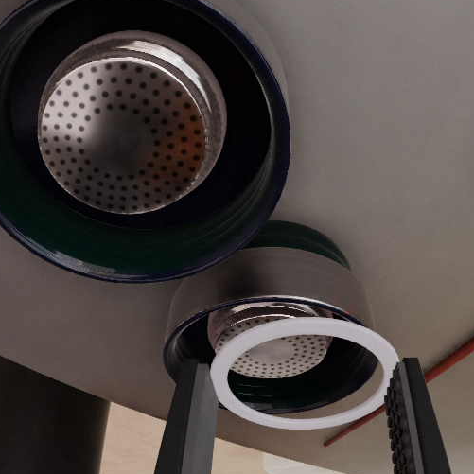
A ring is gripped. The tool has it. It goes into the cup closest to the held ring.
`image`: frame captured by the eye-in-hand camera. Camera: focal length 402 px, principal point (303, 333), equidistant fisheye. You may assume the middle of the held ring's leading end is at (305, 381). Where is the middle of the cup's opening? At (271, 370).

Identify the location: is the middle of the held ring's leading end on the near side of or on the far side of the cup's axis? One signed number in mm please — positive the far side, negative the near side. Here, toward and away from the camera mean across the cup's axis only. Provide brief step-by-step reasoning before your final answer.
Leading end at (305, 381), cup at (271, 370)
Gap along the axis ≈ 4.2 mm
Pushed straight in, it lands at (304, 369)
Its miss has a component of 0.7 px to the far side
Scale that way ≈ 1.63 px/mm
Offset = 0.7 / 1.63 = 0.4 mm
Final answer: 0.4
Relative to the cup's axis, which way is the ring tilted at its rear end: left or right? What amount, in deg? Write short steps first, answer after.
Leading end at (305, 381)
10 mm back along its center line: (306, 409)
If it were straight, that would be at (307, 410)
The difference has a component of 0.9 px left
At about 3.38 px/mm, that's 0.9 / 3.38 = 0.3 mm
Its rear end leans asin(0.3 / 10) = 2° that way, so its leading end points right
Final answer: left, 2°
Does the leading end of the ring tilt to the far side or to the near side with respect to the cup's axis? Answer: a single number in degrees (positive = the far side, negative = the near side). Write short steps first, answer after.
If it were straight, the ring would be seen about 61° from end-on
It's seen about 56° from end-on
Its rear end leans 61 - 56 = 5° to the near side, so its leading end points to the far side
Final answer: 5
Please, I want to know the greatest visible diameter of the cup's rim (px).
206 px
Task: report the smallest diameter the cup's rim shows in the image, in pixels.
109 px
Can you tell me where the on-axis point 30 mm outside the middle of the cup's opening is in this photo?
(273, 462)
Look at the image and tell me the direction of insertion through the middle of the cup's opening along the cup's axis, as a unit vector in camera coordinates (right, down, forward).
[-0.06, -0.81, 0.58]
